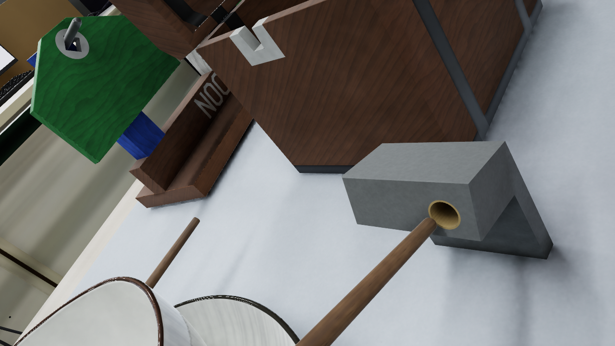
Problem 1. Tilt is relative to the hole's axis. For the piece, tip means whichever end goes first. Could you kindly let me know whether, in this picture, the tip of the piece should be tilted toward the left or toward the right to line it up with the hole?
The tip should be tilted toward the left.

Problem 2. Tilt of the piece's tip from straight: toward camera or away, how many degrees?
Away, 2.0°

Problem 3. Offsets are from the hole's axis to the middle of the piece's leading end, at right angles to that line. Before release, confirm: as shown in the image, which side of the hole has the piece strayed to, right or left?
Left

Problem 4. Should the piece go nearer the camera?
Yes

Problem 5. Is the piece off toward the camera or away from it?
away

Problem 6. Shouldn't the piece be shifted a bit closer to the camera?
Yes
